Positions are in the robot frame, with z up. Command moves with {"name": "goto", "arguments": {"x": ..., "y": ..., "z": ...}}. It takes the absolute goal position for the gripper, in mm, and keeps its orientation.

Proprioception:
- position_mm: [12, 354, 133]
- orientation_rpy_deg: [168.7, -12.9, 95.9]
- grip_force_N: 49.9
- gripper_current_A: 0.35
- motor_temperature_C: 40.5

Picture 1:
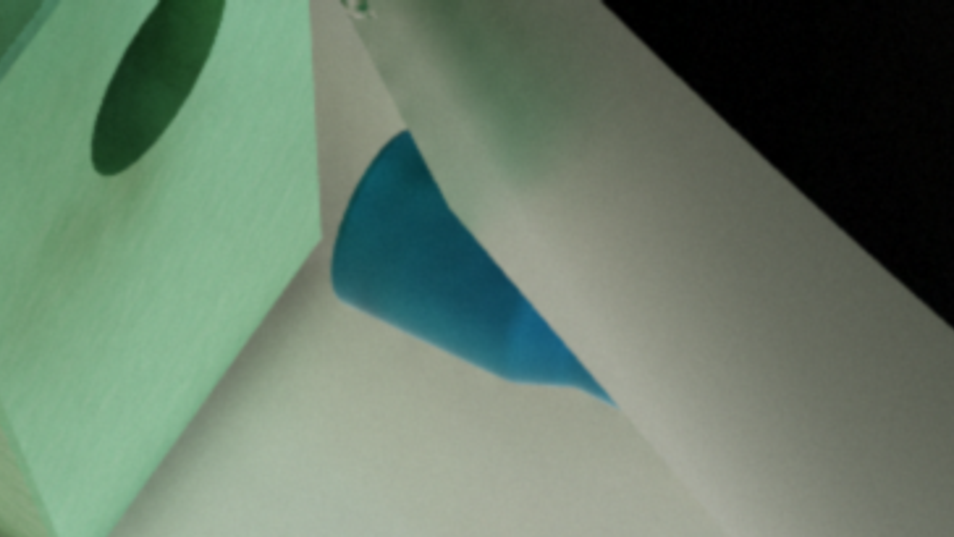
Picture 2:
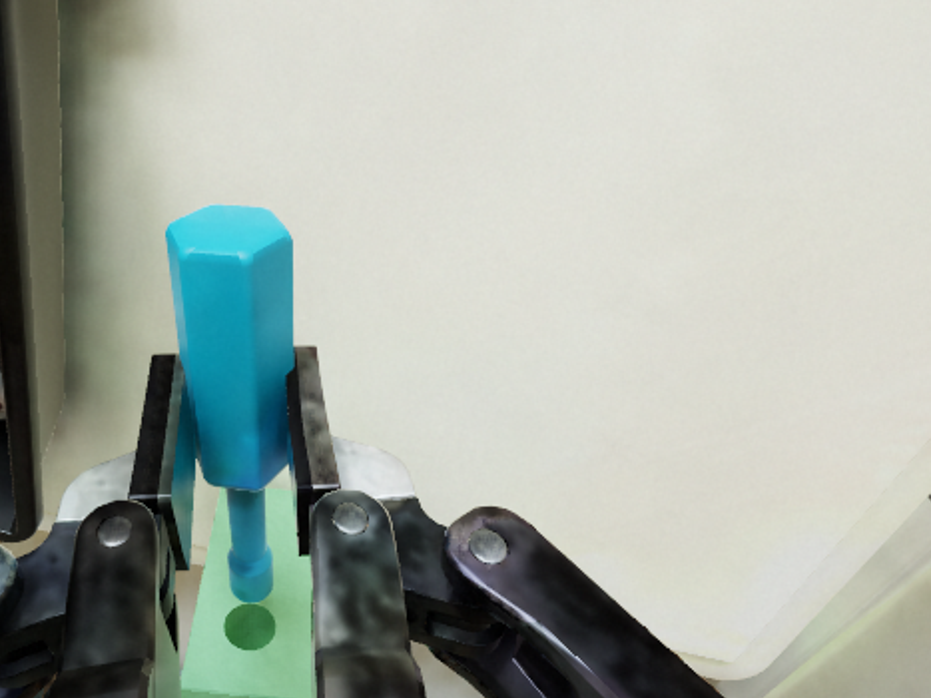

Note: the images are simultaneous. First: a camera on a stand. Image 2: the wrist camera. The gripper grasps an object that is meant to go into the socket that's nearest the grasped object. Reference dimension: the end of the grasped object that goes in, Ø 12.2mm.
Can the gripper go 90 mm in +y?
{"name": "goto", "arguments": {"x": 12, "y": 444, "z": 133}}
